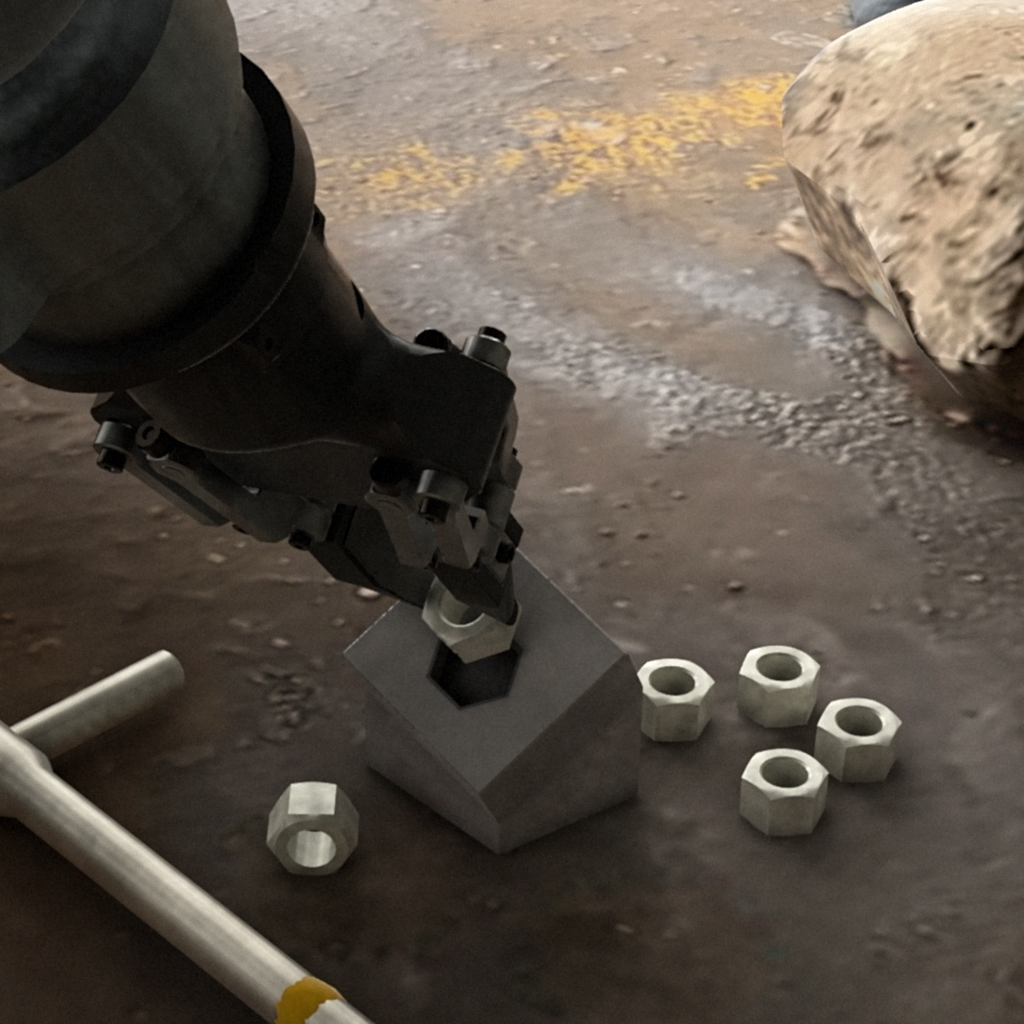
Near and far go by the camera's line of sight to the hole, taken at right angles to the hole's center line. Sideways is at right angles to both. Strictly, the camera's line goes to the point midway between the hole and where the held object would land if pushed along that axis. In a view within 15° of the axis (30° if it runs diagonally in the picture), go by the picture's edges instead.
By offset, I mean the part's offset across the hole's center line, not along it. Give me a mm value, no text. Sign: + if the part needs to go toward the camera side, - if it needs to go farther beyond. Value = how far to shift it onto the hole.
5.7
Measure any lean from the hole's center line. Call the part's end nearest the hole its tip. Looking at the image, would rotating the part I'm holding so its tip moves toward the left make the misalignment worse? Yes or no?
No
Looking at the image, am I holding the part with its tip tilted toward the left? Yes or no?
No
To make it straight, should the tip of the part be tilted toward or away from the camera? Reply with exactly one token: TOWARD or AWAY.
AWAY
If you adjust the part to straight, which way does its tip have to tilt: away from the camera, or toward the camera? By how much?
Away from the camera, 6 degrees
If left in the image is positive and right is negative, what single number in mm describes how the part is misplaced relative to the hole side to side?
-6.5 mm
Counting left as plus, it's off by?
-6.5 mm
